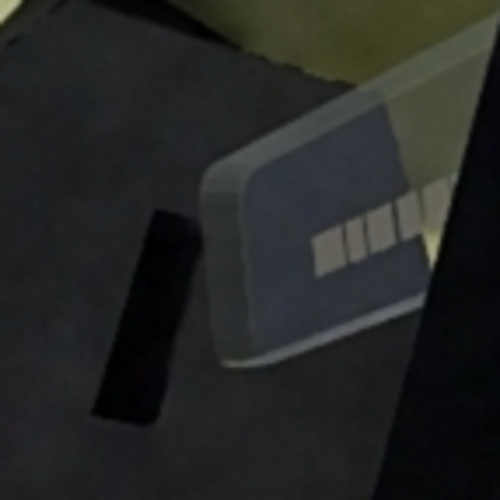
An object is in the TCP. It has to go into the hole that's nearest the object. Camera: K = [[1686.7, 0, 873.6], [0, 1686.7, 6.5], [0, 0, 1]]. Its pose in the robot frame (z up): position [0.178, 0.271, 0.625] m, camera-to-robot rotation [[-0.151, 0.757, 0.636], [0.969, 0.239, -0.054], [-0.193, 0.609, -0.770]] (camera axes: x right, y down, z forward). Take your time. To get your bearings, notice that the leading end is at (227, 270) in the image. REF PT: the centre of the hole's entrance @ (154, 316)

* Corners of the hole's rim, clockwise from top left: (154, 208), (214, 223), (155, 428), (90, 415)
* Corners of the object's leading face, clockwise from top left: (196, 174), (238, 174), (258, 367), (215, 371)
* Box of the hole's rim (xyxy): [90, 208, 214, 428]
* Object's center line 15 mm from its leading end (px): (359, 210)
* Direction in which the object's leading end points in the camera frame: [-0.73, 0.32, 0.60]
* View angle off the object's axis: 31 deg
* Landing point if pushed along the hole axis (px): (190, 287)
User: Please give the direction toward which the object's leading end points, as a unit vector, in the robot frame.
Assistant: [0.74, -0.67, -0.12]
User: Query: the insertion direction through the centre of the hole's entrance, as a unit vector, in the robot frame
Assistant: [0.77, -0.55, -0.33]
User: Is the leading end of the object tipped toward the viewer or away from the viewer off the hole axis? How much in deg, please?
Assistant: 14 deg toward
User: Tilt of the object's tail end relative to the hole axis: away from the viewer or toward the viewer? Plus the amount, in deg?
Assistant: 14 deg away
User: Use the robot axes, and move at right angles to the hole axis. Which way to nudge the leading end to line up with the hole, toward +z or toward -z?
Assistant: +z
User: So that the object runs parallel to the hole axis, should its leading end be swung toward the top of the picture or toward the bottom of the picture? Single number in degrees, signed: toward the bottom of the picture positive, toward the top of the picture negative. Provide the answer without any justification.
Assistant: 0
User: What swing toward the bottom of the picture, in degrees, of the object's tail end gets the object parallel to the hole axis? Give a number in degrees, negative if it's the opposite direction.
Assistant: 0
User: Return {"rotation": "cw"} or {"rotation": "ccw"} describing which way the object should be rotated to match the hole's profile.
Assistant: {"rotation": "cw"}
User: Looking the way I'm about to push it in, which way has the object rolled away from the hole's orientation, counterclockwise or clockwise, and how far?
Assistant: Counterclockwise, 19°.
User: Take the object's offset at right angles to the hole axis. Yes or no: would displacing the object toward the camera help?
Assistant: Yes
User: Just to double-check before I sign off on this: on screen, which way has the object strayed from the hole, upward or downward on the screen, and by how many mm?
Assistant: Upward, 1 mm
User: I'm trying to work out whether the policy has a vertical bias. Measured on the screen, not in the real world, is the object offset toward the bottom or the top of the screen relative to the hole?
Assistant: Top
